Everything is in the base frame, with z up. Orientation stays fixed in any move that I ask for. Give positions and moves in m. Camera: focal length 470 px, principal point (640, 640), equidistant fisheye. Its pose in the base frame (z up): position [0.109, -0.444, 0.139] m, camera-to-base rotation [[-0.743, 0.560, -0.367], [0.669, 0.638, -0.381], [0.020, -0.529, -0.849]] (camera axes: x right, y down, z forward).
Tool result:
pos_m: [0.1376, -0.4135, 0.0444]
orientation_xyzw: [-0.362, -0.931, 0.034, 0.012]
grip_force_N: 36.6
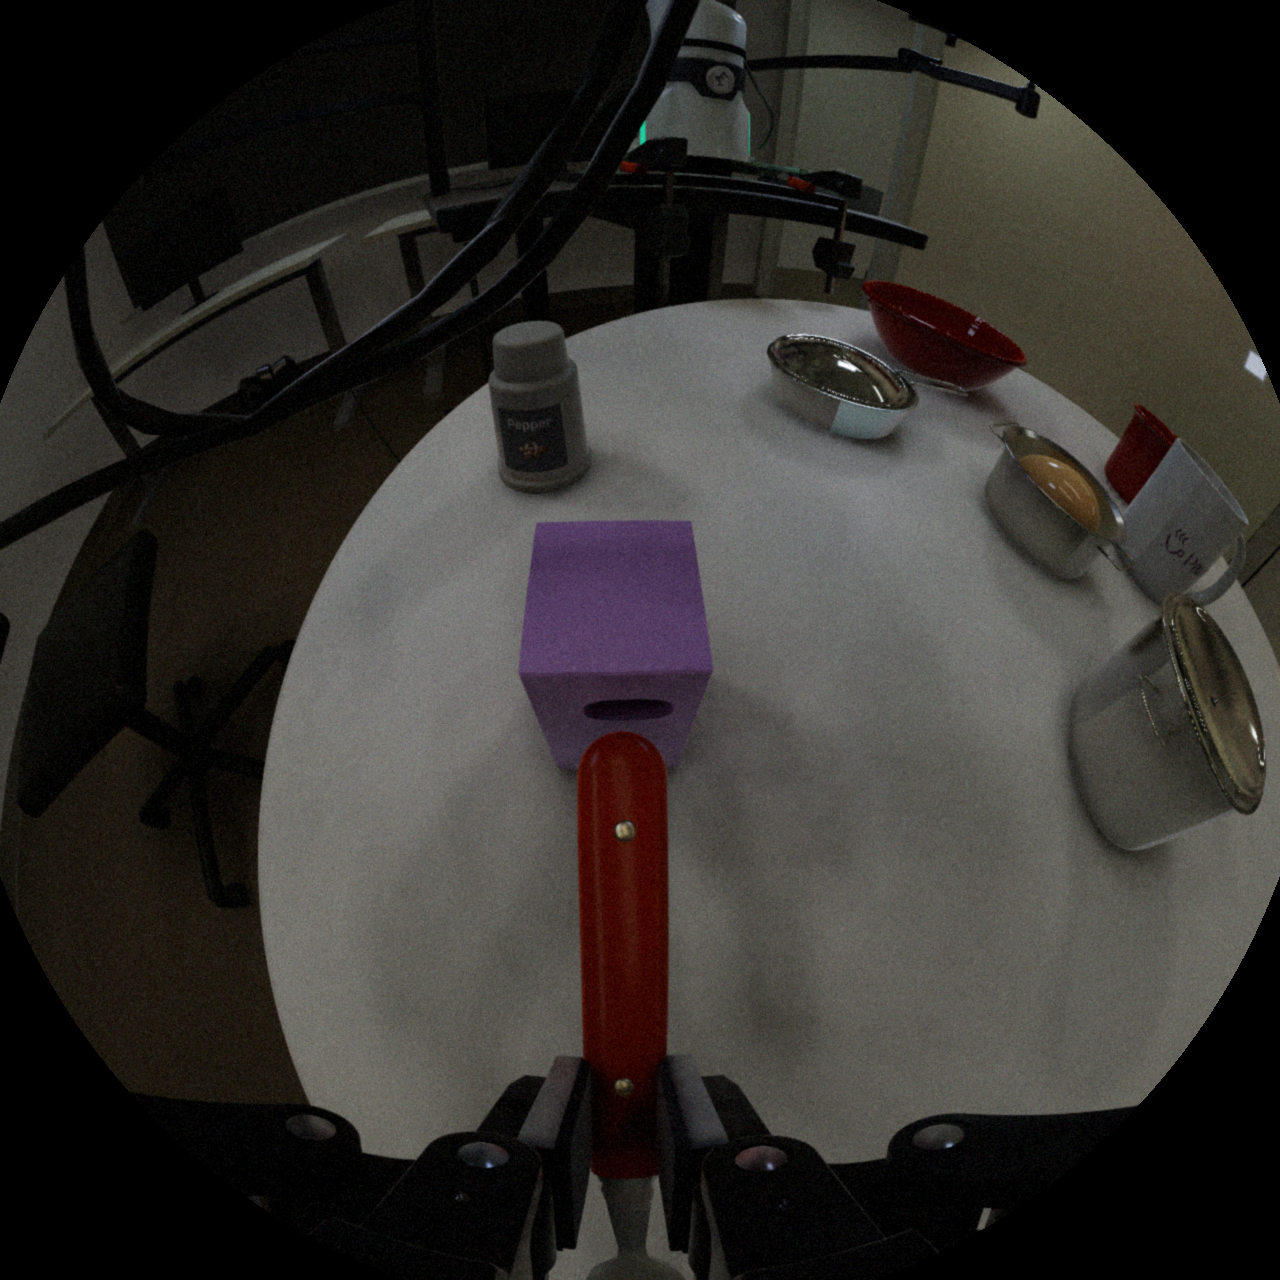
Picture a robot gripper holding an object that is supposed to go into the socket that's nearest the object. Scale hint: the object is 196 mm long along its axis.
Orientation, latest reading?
[-0.362, -0.931, 0.034, 0.012]
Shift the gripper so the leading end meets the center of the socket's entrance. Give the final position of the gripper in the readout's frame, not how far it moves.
[0.1318, -0.4179, 0.0391]
